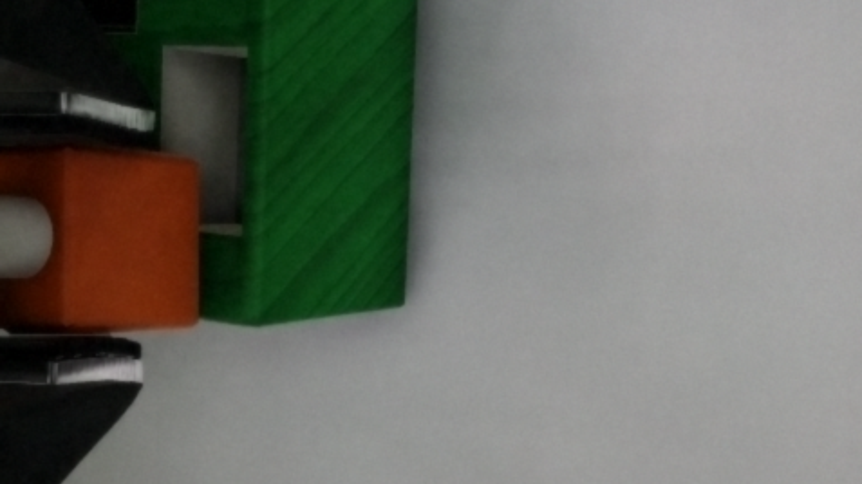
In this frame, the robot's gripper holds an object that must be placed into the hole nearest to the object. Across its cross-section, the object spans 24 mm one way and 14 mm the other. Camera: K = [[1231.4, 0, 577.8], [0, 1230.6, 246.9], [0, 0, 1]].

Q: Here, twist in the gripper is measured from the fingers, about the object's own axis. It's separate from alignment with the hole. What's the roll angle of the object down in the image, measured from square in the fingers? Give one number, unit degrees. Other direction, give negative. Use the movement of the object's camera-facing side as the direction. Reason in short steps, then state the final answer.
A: Across its leading end, its midline runs from [171, 326] to [171, 163]
Square in the fingers, that would run from [167, 326] to [175, 163]
So it's rolled about 3° up in the image
=> -3
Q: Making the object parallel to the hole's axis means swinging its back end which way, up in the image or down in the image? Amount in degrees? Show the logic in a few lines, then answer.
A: Leading end at [171, 244]
20 mm back along its center line: [53, 238]
If it were straight, that would be at [50, 251]
The difference has a component of 12.1 px up in the image
At about 7.91 px/mm, that's 12.1 / 7.91 = 1.5 mm
Its back end leans asin(1.5 / 20) = 4° that way, so its leading end points down in the image
=> 4 deg down
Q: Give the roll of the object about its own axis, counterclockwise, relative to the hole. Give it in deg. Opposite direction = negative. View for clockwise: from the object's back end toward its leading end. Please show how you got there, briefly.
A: Across its leading end, its midline runs from [171, 326] to [171, 163]
Matched to the hole, that would run from [164, 325] to [178, 163]
So it's rolled about 7° counterclockwise
=> 7
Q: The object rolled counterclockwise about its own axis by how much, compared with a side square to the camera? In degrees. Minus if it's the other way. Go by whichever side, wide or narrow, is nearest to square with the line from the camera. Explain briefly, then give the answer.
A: Across its leading end, its midline runs from [171, 326] to [171, 163]
Square to the camera, that would run from [167, 326] to [175, 163]
So it's rolled about 4° counterclockwise
=> 4
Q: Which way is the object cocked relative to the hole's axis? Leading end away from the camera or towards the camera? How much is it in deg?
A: 1 deg away
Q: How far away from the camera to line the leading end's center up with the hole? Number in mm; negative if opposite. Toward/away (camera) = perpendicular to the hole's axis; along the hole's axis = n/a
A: -3.8
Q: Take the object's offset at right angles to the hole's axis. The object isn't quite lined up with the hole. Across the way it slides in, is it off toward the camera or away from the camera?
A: away
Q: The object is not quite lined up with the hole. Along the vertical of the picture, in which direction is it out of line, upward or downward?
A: Downward
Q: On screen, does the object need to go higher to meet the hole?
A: Yes
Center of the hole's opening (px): [197, 139]
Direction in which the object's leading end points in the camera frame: [0.45, 0.03, 0.89]
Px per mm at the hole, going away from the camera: 5.3
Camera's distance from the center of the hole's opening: 18.1 cm
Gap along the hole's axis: 1.5 mm
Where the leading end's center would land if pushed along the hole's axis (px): [179, 244]
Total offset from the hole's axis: 15.2 mm
